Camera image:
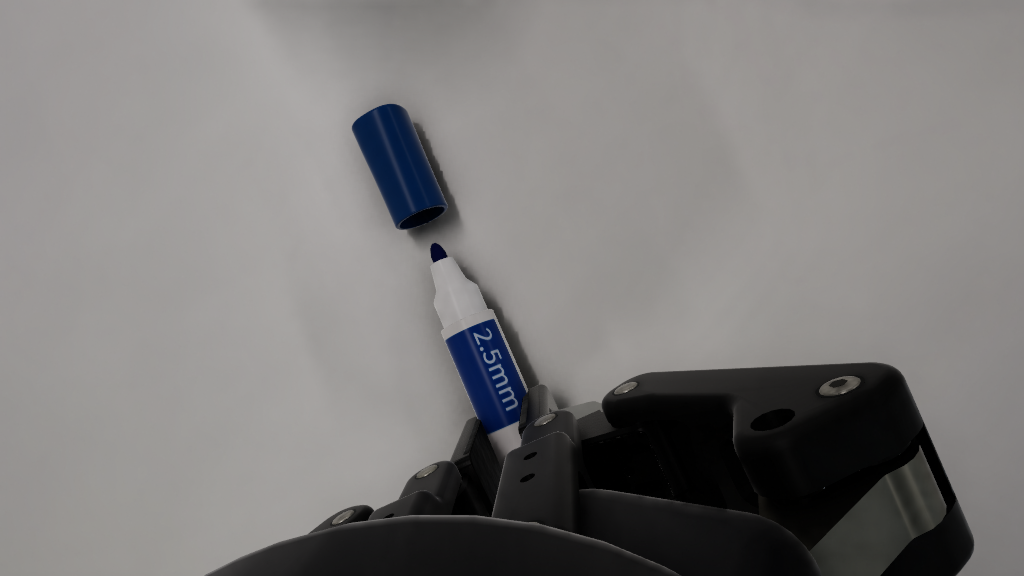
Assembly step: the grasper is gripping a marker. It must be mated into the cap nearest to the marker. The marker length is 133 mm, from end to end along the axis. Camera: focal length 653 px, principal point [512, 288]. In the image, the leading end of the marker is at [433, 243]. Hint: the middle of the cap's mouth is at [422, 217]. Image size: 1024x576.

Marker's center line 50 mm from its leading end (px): [504, 408]
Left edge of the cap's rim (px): [399, 227]
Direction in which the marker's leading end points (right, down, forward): [-0.40, -0.90, 0.15]
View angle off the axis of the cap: 74.9°
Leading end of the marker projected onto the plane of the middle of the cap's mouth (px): [421, 215]
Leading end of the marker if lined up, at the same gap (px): [434, 245]

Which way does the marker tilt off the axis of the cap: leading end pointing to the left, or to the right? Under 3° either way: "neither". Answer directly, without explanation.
neither

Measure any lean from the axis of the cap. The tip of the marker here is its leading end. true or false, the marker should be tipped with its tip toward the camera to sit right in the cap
true

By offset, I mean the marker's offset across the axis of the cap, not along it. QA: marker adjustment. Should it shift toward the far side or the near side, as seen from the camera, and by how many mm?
Far side, 2.8 mm

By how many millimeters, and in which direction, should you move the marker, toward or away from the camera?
2.8 mm away from the camera
